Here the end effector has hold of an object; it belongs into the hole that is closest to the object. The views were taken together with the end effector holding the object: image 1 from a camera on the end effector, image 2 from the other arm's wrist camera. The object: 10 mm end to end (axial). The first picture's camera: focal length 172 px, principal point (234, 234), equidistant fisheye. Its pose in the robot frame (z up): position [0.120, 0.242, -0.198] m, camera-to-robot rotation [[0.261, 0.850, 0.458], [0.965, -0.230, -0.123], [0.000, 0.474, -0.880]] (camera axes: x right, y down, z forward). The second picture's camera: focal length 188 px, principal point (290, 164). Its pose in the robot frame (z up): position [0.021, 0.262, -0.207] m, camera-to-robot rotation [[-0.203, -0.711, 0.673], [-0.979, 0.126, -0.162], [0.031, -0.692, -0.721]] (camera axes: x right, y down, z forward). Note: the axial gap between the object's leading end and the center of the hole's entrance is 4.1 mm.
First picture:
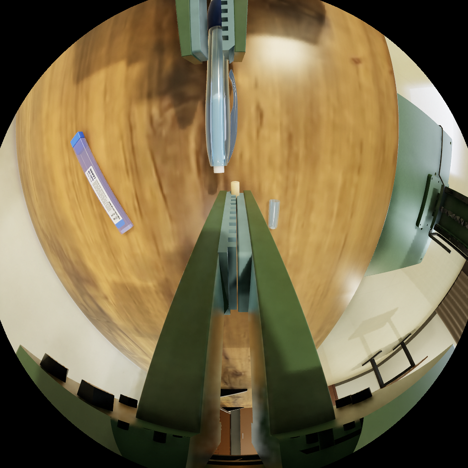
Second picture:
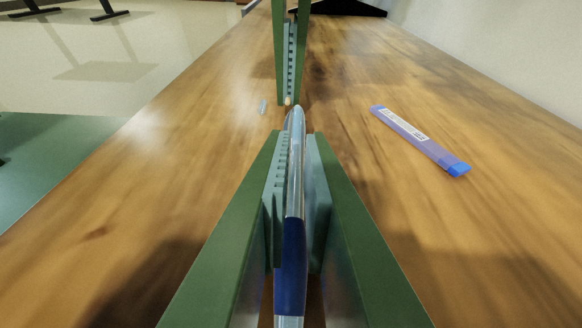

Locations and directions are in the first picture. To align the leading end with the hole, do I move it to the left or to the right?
Left

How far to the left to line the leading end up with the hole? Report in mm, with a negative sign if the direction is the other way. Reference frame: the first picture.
7

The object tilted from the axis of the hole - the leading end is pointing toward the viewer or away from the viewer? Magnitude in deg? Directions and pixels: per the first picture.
Hard to tell from this view: probably between 27° toward and 1° away. I'd look again from closer, or from another side.
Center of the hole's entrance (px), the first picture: (219, 172)
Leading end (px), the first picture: (235, 181)
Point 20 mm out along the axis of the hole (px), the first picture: (220, 218)
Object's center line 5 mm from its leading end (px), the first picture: (235, 193)
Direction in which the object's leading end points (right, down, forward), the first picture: [-0.02, -0.87, -0.48]
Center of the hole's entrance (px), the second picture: (297, 107)
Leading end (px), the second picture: (287, 103)
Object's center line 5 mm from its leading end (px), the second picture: (288, 99)
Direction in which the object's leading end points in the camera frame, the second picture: [-0.04, 0.71, -0.70]
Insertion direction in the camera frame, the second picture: [-0.04, 0.78, -0.62]
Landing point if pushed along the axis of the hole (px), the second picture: (287, 107)
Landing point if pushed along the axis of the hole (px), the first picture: (234, 172)
